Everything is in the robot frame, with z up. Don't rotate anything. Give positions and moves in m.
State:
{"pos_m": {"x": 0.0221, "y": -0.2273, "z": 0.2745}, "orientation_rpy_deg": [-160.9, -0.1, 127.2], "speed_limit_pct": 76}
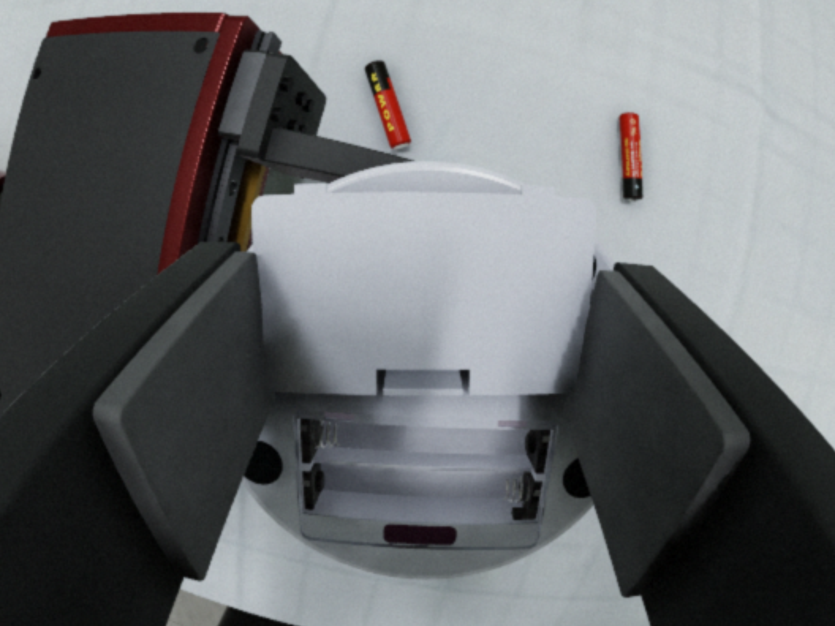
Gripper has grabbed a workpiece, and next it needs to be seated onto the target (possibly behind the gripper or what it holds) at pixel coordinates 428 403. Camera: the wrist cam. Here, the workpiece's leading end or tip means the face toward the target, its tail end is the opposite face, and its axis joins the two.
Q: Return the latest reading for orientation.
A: [-160.9, -0.1, 127.2]
